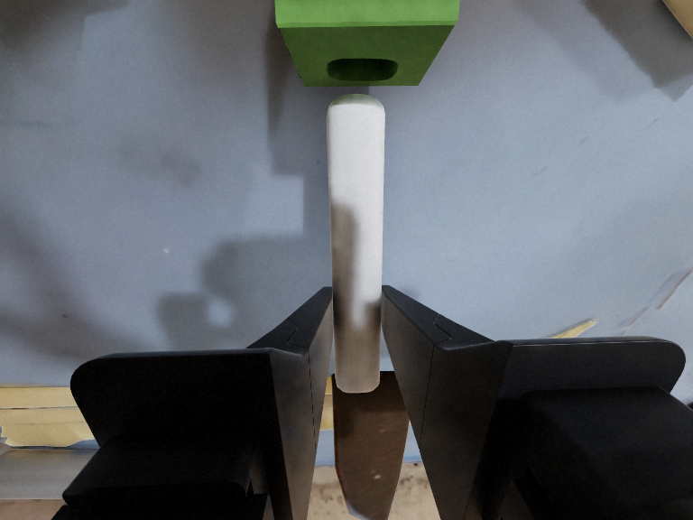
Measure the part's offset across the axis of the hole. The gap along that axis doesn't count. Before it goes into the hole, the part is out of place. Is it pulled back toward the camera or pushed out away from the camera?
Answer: Pushed out
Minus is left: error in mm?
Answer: -2.0 mm
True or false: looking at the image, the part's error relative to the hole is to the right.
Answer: False
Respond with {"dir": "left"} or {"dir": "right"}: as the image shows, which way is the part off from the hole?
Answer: {"dir": "left"}
